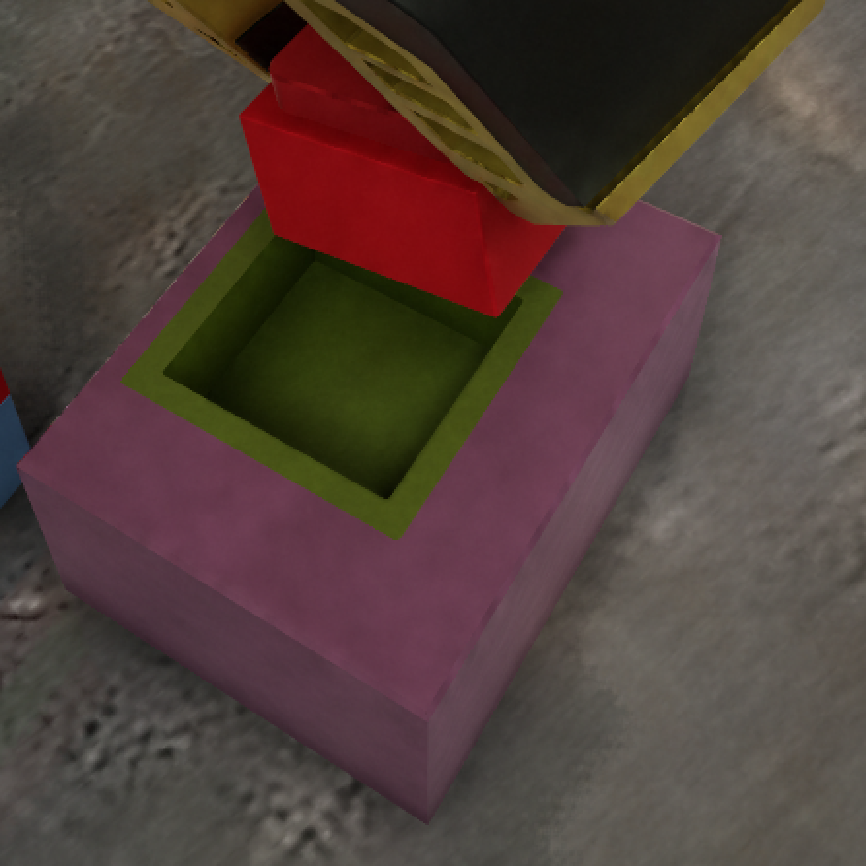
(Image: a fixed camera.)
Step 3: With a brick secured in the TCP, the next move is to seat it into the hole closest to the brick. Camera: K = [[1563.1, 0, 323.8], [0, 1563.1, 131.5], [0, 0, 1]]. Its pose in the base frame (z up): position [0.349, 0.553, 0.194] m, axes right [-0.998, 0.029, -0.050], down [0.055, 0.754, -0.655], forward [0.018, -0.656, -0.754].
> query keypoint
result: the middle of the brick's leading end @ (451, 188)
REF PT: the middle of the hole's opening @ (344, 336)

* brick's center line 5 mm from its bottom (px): (445, 157)
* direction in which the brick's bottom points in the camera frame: [0.19, 0.75, 0.64]
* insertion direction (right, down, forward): [0.05, 0.65, 0.75]
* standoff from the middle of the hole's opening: 13.6 mm
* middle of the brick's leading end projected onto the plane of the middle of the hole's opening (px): (449, 255)
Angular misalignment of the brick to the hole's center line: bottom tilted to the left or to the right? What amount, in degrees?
right, 8.0 degrees
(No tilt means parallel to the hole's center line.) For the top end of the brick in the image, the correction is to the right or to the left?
right
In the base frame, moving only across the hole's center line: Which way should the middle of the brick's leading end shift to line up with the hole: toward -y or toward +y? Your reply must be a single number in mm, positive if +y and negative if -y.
+11.3
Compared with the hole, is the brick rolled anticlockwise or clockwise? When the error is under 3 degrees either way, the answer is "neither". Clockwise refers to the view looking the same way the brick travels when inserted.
neither
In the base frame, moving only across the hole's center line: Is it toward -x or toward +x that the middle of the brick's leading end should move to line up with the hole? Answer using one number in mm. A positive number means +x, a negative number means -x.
+13.8
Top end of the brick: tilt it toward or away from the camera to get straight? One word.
toward
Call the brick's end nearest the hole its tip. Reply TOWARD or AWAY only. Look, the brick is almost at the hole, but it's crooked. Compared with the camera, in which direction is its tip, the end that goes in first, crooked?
TOWARD
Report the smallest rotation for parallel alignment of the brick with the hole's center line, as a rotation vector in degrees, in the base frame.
[-9, -8, 0]
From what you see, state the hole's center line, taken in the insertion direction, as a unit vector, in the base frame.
[0.00, 0.00, -1.00]
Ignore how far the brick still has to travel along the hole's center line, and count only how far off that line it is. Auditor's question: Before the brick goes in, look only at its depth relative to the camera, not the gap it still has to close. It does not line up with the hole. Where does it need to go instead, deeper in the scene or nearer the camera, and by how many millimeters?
Nearer the camera, 11.9 mm
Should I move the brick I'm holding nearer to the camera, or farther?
I should move it nearer.
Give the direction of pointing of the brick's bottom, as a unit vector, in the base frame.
[-0.13, 0.15, -0.98]
